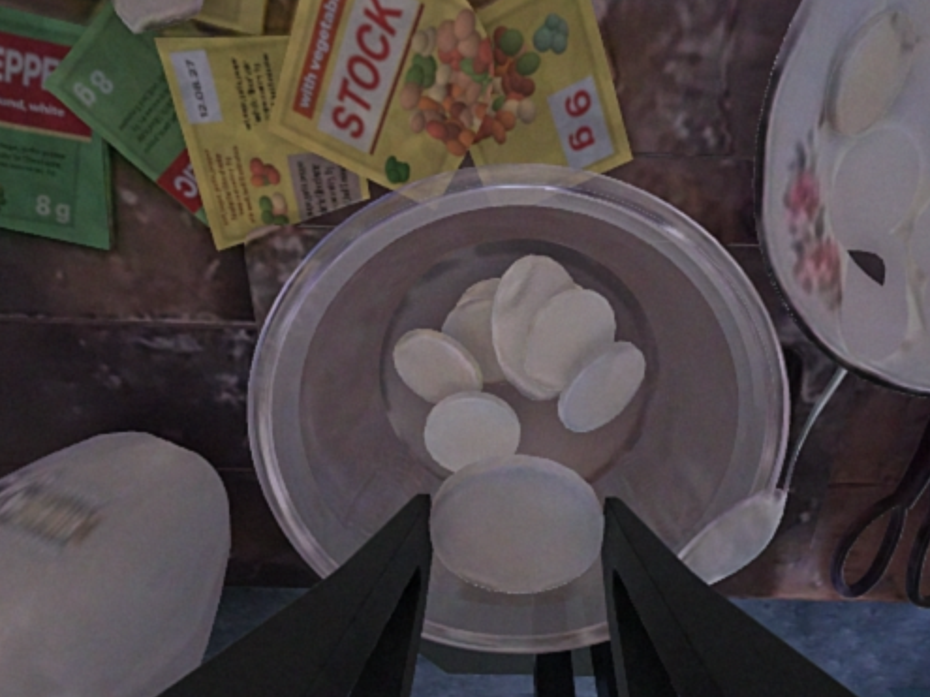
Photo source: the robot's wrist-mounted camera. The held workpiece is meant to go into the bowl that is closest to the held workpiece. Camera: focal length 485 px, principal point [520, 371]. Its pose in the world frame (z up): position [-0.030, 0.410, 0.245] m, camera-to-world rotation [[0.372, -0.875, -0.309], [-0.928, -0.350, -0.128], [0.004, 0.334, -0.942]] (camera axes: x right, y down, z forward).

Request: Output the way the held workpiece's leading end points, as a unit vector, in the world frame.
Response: [0.18, 0.09, -0.98]

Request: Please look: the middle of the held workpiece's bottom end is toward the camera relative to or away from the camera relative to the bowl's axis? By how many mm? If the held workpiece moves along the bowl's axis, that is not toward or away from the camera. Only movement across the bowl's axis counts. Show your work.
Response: Leading end at [517, 520], bowl at [519, 453]
Gap along the axis ≈ 49.6 mm
Pushed straight in, it lands at [517, 425]
Its miss has a component of 28.0 px toward the camera
Scale that way ≈ 2.71 px/mm
Offset = 28.0 / 2.71 = 10.3 mm
=> toward, 10.3 mm

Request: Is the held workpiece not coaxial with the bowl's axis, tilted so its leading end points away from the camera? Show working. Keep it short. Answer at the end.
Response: Leading end at [517, 520]
10 mm back along its center line: [517, 556]
If it were straight, that would be at [517, 549]
The difference has a component of 7.6 px away from the camera
At about 3.86 px/mm, that's 7.6 / 3.86 = 2.0 mm
Its tail end leans asin(2.0 / 10) = 12° that way, so its leading end points toward the camera
=> no

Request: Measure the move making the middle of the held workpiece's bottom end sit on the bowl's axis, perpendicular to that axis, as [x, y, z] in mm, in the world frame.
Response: [-9.3, -4.5, 0.0]

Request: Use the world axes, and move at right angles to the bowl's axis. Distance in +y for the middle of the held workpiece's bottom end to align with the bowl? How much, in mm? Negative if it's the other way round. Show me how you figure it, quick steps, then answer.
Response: Move right ≈ 0.7 mm, along [0.37, -0.93, 0.00]
Move away from the camera ≈ 10.3 mm, along [-0.93, -0.37, 0.00]
y: 0.7 × -0.93 + 10.3 × -0.37 = -4.5 mm
=> -4.5

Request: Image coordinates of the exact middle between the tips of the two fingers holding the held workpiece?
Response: [517, 516]

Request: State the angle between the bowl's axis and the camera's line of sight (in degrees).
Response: 29°

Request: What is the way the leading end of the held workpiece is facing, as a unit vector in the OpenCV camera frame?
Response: [-0.02, -0.51, 0.86]

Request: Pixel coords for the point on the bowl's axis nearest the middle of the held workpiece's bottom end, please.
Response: [520, 556]
